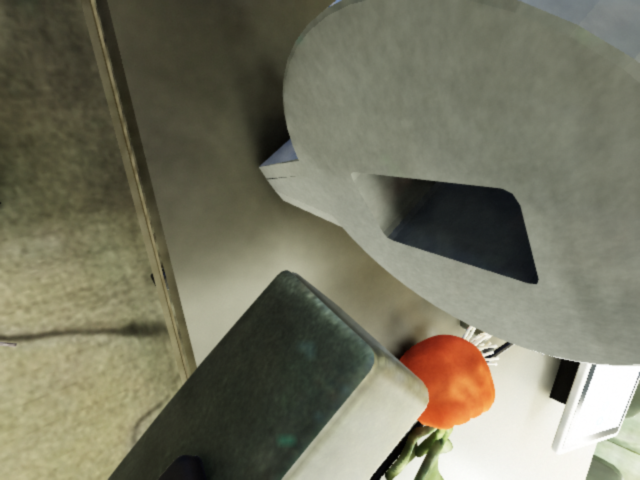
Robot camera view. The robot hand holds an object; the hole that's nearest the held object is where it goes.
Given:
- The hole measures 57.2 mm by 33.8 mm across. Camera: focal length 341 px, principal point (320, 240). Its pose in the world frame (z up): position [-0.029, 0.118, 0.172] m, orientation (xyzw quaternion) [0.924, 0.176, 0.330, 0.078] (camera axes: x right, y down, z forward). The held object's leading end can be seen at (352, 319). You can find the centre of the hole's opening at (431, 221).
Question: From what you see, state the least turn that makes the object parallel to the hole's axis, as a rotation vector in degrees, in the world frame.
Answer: [-5, 2, -9]
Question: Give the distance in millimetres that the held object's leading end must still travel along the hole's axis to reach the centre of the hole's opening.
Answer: 36.5 mm
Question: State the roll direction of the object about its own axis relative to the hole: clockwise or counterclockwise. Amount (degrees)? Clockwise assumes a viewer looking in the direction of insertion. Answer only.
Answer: 1 degree clockwise
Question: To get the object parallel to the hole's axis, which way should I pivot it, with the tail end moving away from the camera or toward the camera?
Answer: Toward
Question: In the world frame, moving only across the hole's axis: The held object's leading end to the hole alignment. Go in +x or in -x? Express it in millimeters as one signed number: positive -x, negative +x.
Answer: 7.9
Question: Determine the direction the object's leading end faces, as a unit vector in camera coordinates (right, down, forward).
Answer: [0.63, -0.77, 0.10]
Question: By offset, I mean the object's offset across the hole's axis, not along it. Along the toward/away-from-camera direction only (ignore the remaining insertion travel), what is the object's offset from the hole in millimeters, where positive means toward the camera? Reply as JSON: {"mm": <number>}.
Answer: {"mm": -10.9}
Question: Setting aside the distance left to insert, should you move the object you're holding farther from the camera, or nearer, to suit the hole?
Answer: Nearer
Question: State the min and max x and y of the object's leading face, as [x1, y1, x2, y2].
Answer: [292, 269, 430, 384]
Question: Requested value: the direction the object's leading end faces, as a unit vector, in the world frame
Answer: [0.31, 0.95, 0.09]
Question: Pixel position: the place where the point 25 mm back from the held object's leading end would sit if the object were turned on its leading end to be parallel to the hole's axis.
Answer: (296, 385)
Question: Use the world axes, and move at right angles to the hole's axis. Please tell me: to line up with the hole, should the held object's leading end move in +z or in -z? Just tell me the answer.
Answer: +z
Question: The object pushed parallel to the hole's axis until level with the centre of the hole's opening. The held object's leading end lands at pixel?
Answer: (422, 236)
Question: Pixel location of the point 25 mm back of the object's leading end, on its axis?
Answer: (300, 385)
